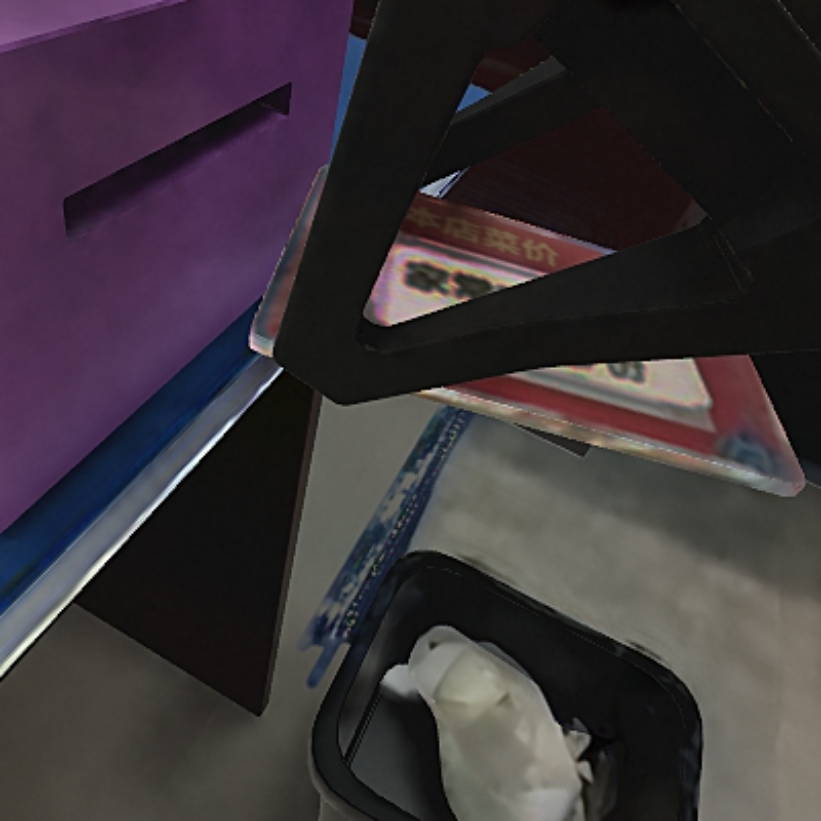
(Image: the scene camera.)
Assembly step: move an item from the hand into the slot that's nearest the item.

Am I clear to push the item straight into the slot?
No. Swing the item's rear end 7° toward the bottom of the picture and 17° toward the viewer, pivoting on its leading end. Shift the item 9 mm toward the top of the picture and 4 mm toward the viewer. Then slide it straight in.
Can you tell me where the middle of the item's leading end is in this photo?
[289, 239]
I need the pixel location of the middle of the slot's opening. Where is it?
[199, 149]
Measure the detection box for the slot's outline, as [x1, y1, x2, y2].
[62, 80, 292, 245]
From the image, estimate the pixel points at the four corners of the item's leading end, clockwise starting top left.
[321, 163], [318, 177], [244, 347], [248, 330]
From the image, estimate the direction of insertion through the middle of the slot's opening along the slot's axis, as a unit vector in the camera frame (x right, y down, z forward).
[-0.89, -0.40, 0.19]
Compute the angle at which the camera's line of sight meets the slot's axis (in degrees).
59°
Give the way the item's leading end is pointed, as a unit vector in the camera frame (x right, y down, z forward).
[-0.96, -0.27, -0.09]
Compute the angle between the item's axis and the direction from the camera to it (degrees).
85°
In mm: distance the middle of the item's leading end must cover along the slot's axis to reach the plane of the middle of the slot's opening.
21 mm
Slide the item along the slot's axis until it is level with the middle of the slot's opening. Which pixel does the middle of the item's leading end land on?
[193, 196]
